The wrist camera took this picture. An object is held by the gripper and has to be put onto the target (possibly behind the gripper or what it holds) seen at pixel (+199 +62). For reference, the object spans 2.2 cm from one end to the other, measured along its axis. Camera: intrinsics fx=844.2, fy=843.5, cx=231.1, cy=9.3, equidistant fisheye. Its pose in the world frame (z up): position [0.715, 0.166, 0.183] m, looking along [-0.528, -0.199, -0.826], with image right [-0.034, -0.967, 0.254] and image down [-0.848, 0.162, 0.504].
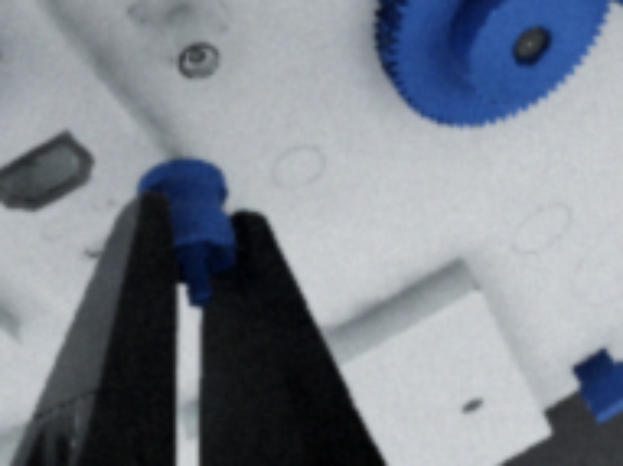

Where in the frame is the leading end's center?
[180, 185]

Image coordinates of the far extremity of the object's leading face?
[191, 209]

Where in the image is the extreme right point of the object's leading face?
[224, 173]

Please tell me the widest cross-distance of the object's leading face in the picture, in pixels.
90 px

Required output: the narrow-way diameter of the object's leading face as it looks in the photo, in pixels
55 px

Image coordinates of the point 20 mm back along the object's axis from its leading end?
[198, 289]

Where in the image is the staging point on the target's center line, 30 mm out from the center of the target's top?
[239, 161]

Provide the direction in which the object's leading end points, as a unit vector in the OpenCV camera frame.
[-0.17, -0.64, 0.75]

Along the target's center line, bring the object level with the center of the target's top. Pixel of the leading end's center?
[145, 72]

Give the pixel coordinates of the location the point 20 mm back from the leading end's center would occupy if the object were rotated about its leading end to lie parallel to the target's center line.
[209, 275]

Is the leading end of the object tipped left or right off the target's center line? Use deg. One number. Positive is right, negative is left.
+6.6

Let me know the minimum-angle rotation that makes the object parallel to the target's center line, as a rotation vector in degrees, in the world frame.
[5, 9, 0]

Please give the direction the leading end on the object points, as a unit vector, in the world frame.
[0.15, -0.09, -0.98]

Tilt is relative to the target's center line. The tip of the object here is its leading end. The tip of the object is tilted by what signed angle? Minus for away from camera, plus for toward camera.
+7.7°

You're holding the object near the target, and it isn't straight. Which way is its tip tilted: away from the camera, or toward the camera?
toward

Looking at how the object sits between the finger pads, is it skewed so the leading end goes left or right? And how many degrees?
Right, 0.1°

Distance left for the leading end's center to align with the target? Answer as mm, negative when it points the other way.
-10.5

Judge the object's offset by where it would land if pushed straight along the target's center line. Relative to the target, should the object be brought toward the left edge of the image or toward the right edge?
It should be brought toward the right edge.
